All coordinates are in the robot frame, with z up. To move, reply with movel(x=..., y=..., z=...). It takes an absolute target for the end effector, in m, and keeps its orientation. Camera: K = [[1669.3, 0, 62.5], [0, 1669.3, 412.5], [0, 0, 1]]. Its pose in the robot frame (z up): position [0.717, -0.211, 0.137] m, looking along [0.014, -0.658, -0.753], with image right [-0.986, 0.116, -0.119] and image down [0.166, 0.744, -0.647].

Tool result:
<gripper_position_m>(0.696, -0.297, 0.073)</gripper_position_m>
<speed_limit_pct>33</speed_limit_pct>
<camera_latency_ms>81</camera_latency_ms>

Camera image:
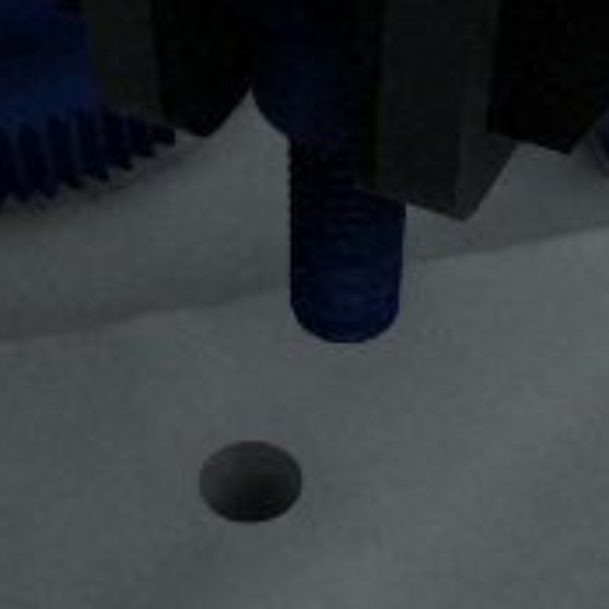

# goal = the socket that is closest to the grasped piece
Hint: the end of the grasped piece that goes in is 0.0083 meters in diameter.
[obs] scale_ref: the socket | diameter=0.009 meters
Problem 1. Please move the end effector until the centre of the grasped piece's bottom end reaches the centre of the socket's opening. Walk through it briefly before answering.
Now at (0.696, -0.297, 0.073)
Move by (0.007, -0.004, -0.024)
x: 0.696 + 0.007 = 0.703
y: -0.297 - 0.004 = -0.301
z: 0.073 - 0.024 = 0.049
Answer: movel(x=0.703, y=-0.301, z=0.049)
